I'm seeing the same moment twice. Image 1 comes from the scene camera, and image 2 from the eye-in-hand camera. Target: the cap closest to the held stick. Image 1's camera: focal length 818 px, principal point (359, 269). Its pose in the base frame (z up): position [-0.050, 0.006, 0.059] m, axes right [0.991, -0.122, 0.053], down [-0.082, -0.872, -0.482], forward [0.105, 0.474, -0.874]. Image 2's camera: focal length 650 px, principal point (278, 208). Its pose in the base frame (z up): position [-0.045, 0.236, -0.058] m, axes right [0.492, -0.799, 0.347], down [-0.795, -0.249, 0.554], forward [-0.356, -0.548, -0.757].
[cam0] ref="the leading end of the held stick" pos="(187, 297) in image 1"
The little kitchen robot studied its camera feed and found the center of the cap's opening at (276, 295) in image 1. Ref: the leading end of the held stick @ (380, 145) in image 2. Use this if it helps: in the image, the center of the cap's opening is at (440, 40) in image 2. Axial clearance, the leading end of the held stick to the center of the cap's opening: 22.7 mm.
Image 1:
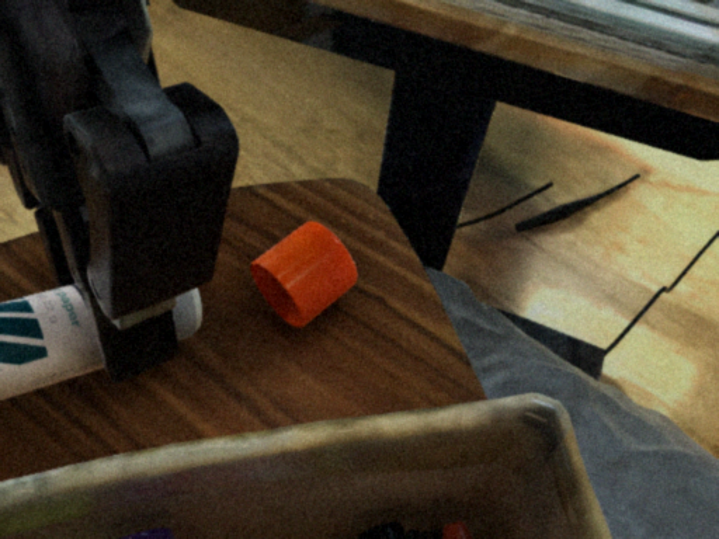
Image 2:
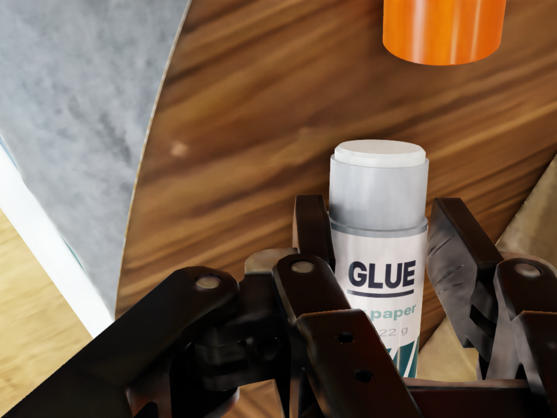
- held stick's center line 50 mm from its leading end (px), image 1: (31, 342)
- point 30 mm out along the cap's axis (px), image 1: (204, 351)
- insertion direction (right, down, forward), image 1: [0.72, -0.58, 0.37]
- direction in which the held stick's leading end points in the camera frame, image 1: [0.80, -0.24, 0.56]
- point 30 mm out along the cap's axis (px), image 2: (432, 147)
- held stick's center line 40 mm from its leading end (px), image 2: (371, 294)
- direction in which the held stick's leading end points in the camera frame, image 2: [0.01, -0.96, -0.27]
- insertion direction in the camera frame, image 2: [-0.08, -0.79, -0.61]
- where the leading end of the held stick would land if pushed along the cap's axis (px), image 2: (381, 61)
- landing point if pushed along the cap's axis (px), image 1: (242, 257)

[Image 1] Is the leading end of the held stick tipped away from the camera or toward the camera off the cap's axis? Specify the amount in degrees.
away, 13 deg

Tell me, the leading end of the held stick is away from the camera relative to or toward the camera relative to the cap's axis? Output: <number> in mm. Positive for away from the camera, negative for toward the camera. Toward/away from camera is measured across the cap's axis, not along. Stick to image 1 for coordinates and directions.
4.3

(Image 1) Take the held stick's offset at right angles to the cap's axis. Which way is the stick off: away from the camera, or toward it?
away

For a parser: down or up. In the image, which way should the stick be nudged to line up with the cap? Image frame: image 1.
down

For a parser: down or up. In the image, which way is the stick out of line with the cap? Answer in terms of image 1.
up

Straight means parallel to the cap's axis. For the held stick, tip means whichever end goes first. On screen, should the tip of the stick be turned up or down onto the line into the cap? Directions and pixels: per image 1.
up

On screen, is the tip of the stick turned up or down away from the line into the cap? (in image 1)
down

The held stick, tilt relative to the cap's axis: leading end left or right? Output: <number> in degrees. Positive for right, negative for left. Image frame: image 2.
1
